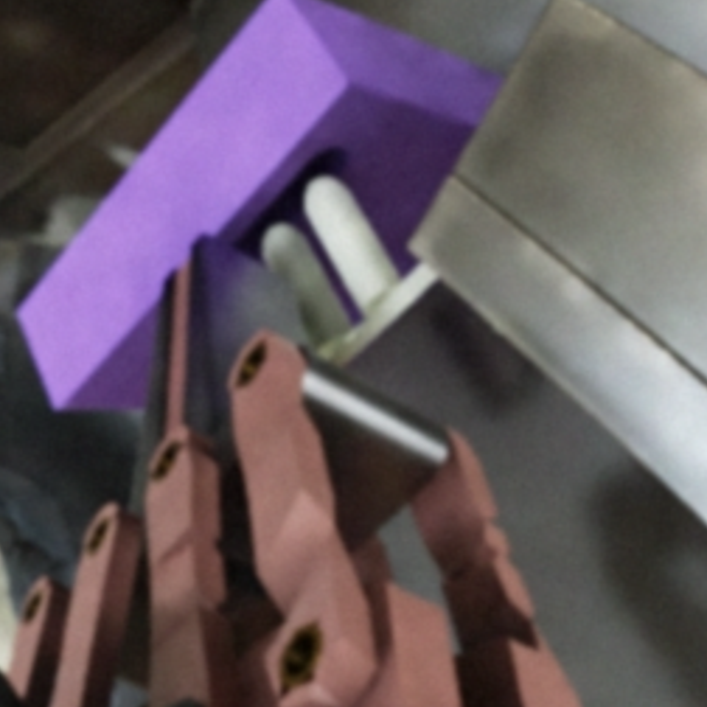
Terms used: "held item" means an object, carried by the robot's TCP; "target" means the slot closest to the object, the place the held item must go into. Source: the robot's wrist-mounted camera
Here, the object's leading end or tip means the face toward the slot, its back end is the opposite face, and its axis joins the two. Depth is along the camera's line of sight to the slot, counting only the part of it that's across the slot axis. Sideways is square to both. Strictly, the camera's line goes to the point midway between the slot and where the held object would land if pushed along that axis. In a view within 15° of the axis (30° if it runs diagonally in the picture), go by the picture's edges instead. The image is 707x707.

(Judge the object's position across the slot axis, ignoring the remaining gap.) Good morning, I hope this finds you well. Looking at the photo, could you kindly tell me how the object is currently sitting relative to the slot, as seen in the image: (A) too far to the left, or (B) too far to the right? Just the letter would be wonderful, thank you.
A
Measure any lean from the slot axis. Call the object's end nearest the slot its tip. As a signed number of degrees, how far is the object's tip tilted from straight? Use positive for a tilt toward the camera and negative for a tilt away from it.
-4°
